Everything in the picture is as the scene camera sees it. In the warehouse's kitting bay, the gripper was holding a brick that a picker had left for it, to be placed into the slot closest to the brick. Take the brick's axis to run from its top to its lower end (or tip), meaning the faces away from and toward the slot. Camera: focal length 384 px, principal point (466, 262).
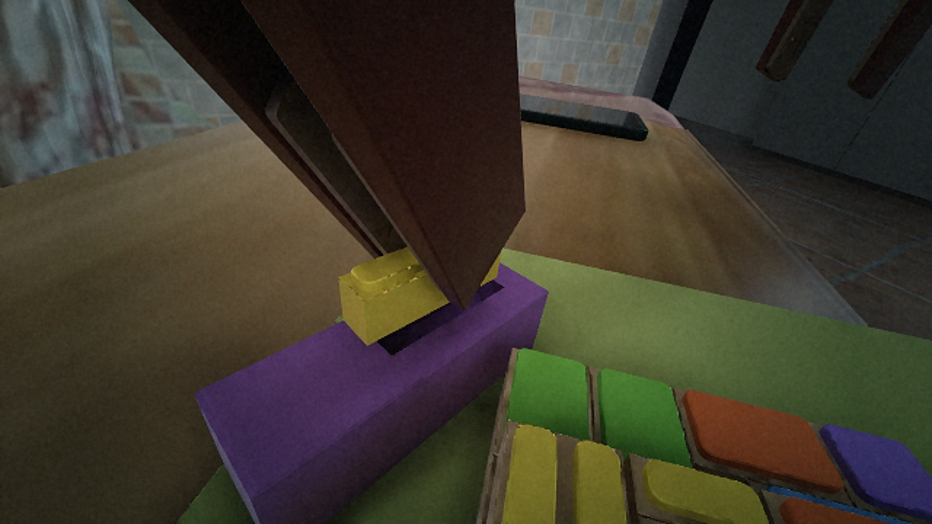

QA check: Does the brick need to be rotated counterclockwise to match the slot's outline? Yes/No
Yes
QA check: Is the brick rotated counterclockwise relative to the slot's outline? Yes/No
No
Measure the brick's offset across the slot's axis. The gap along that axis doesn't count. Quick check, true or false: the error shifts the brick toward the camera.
True
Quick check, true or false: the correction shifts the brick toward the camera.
False
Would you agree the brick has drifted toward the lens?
Yes
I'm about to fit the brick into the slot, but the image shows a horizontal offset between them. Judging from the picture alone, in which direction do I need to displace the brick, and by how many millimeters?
Right, 2.9 mm.
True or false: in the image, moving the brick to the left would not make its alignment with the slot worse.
False
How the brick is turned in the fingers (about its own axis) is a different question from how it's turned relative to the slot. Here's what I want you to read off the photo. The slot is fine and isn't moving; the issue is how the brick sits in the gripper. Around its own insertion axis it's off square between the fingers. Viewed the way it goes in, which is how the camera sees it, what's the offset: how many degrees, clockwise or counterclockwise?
13.2 degrees clockwise
